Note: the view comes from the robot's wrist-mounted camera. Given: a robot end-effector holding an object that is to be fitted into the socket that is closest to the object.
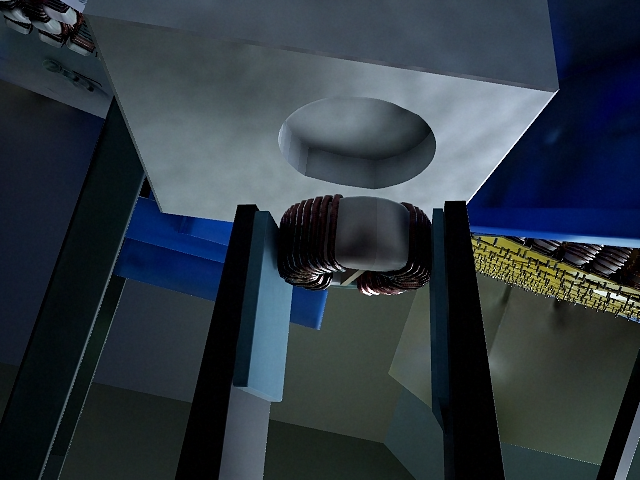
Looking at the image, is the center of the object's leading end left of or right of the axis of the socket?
right
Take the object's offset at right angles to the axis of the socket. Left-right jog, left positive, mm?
1.2 mm
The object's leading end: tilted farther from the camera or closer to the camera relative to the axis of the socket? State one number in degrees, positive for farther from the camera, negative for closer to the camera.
-8
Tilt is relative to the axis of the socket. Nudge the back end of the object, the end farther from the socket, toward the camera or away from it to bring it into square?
Toward the camera
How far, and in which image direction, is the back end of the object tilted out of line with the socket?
2° to the right
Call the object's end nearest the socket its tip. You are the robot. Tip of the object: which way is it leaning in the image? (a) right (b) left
b
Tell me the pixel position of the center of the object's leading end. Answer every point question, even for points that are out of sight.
(355, 216)
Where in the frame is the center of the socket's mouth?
(356, 149)
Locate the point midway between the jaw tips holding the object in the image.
(354, 235)
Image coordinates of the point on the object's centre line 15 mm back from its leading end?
(353, 275)
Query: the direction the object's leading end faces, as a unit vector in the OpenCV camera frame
[0.05, -0.96, 0.29]
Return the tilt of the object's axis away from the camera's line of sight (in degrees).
70°
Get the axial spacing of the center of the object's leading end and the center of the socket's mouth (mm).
20.2 mm
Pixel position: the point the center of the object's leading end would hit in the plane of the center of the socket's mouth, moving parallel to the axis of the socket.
(360, 148)
